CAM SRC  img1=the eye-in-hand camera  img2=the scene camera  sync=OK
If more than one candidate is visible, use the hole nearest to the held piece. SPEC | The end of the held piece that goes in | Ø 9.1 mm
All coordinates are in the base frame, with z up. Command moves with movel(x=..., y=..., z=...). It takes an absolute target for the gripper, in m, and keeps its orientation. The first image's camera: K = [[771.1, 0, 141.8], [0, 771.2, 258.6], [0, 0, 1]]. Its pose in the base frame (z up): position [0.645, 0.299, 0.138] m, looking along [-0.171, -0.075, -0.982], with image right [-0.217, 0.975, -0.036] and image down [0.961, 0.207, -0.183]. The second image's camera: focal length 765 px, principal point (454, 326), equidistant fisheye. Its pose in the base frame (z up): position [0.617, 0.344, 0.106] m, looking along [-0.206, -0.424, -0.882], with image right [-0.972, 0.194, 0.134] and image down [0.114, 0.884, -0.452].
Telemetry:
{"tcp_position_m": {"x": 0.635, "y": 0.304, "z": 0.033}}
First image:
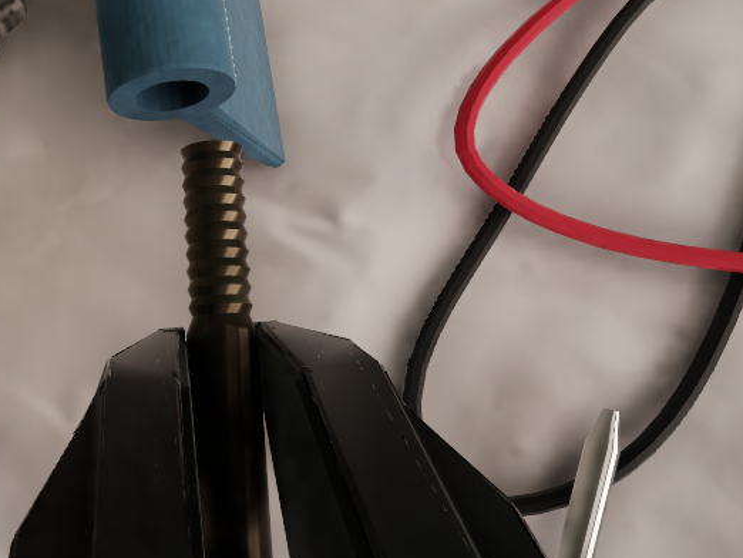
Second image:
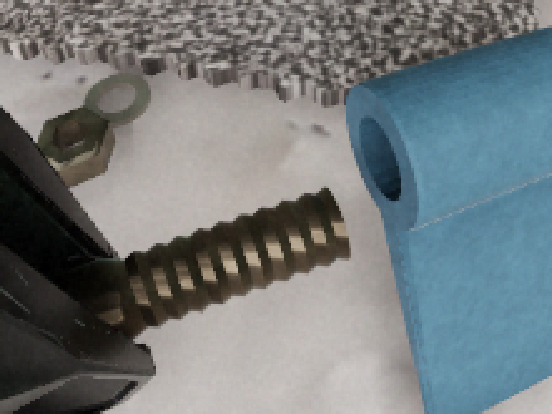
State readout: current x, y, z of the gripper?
{"x": 0.635, "y": 0.304, "z": 0.033}
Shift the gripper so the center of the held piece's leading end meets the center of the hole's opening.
movel(x=0.629, y=0.297, z=0.035)
